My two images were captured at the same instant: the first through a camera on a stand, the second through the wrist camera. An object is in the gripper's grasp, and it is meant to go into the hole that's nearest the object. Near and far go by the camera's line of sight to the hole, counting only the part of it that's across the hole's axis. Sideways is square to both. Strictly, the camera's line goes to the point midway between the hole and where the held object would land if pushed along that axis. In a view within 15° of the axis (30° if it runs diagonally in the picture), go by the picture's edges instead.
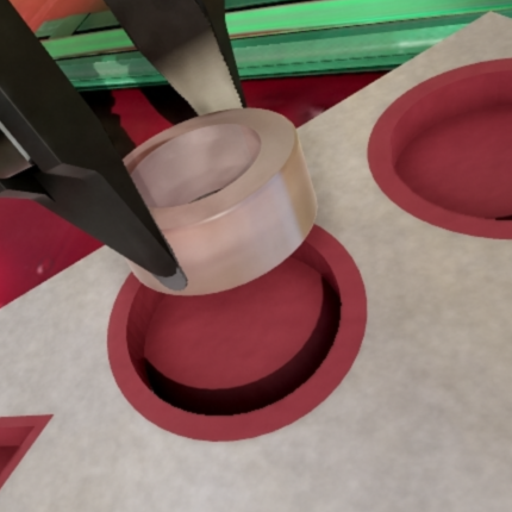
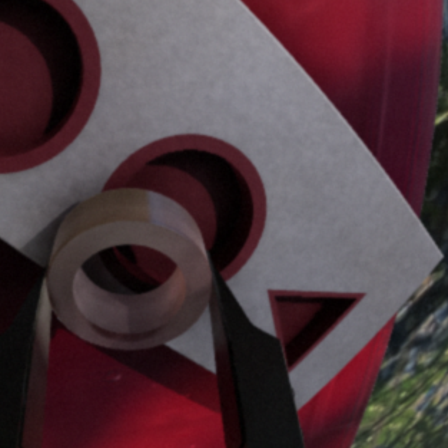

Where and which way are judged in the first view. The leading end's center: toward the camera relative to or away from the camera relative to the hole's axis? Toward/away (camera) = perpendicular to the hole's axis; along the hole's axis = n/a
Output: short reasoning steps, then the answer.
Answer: The first view: leading end at (218, 225), hole at (226, 308)
The second view: leading end at (128, 255), hole at (184, 222)
Let g be the gap along the axis, d the offset away from the first view's camera, and s the offset to the right in the first view
s ≈ 6.0 mm
In the first view it looks 16.5 mm out along the axis: 0.59 g + 0.81 d - 0.04 s = 16.5
In the second view it looks -17.8 mm across the axis (right is positive): -0.99 d - 0.12 s = -17.8
Solving: g = 4.7 mm, d = 17.3 mm
Final answer: Away

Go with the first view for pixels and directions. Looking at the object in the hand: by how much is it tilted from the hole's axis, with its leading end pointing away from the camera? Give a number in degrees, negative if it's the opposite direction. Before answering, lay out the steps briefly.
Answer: If it were straight, the object would be seen about 44° from end-on
It's seen about 55° from end-on
Its back end leans 55 - 44 = 11° away from the camera, so its leading end points toward the camera
Final answer: -11

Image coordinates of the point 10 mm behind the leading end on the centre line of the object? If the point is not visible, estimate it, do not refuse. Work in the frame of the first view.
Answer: (202, 189)

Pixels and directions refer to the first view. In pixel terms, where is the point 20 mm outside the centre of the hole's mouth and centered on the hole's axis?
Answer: (194, 248)

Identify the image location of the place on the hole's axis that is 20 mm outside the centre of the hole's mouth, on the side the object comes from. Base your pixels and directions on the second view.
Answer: (205, 254)

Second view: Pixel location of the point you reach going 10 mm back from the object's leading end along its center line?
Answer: (129, 276)

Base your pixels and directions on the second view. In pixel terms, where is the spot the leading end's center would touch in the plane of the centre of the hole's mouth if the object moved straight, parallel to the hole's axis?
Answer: (126, 247)

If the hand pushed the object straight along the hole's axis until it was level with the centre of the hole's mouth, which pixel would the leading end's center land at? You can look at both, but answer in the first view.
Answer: (224, 239)

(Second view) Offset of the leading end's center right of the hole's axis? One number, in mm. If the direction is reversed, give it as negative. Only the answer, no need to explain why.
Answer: -18.2
